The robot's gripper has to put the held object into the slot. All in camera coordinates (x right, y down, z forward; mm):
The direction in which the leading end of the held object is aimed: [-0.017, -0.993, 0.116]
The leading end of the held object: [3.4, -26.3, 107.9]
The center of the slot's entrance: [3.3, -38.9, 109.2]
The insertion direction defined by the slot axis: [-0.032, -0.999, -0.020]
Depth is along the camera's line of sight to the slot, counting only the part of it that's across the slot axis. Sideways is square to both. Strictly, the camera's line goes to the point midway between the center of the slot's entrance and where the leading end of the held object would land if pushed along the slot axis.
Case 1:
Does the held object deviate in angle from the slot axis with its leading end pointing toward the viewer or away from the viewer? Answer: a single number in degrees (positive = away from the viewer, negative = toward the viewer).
7.8
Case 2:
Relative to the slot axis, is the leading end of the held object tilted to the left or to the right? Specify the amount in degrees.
0.5° right
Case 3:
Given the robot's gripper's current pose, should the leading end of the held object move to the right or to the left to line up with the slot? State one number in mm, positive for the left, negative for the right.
0
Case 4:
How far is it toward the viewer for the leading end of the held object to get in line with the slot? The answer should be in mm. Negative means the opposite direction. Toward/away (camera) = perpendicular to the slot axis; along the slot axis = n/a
-2
